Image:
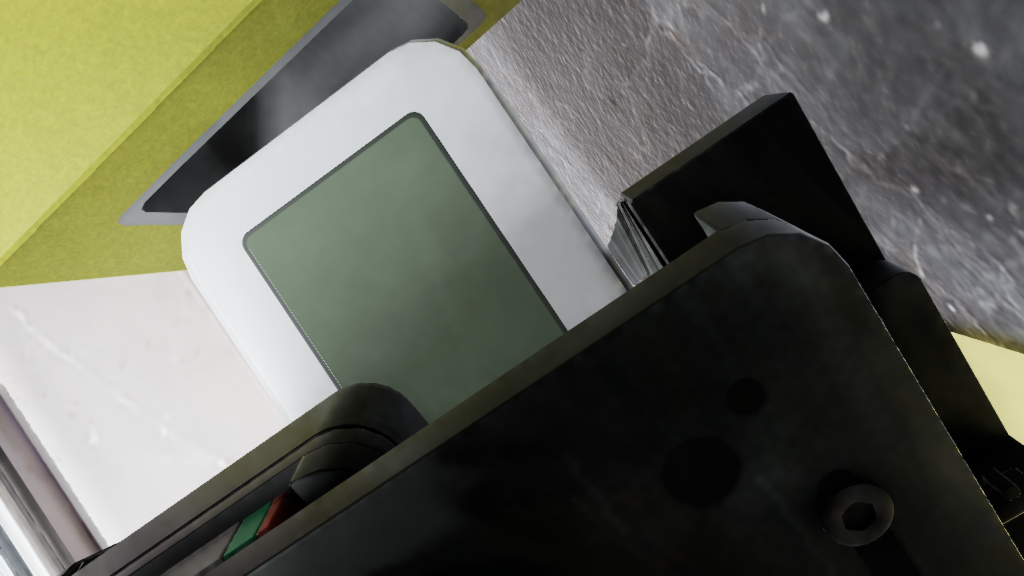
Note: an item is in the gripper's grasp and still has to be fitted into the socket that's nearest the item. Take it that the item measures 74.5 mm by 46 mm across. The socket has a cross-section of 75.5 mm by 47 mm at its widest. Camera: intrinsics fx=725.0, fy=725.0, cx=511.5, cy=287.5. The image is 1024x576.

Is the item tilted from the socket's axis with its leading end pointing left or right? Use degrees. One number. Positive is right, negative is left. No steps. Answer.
+1.9

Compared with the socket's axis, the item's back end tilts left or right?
left

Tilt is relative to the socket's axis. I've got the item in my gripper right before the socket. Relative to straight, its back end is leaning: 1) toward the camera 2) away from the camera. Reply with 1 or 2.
2

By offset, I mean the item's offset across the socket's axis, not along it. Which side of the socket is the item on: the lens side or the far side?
the far side

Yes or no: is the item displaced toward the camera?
No

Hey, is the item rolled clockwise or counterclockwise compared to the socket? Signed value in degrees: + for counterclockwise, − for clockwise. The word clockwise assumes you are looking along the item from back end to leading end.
-6.5

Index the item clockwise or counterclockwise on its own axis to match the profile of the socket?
counterclockwise

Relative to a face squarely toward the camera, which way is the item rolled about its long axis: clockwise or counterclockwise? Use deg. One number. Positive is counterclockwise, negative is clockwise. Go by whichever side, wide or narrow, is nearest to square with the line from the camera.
+13.7

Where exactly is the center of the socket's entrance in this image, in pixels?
(315, 112)

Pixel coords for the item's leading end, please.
(332, 135)

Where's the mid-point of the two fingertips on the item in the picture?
(490, 377)

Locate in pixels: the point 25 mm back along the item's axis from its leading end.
(392, 226)

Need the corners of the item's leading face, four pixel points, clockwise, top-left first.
(177, 206), (410, 29), (457, 78), (275, 213)

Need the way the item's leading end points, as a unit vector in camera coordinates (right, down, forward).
[-0.56, -0.83, 0.01]

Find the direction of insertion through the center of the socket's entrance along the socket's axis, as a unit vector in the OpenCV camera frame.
[-0.59, -0.80, 0.08]

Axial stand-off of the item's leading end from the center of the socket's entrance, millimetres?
6.5 mm

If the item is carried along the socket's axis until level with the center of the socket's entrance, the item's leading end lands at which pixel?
(316, 113)
